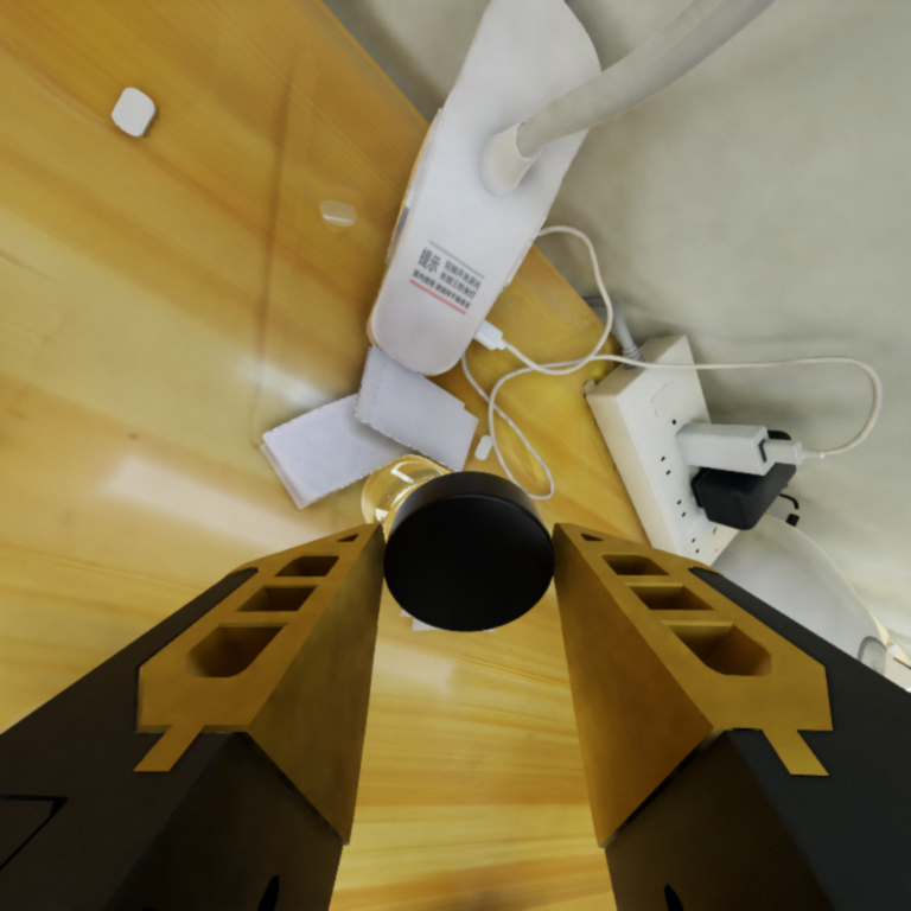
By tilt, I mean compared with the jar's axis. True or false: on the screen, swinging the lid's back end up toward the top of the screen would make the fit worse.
False
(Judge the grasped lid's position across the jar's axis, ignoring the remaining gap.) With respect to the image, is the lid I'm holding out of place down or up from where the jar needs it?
up
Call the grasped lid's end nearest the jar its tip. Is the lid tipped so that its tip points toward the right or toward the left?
Its tip points toward the right.
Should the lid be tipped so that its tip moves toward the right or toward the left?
Its tip should move toward the left.
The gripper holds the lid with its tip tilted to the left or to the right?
The tip is tilted to the right.
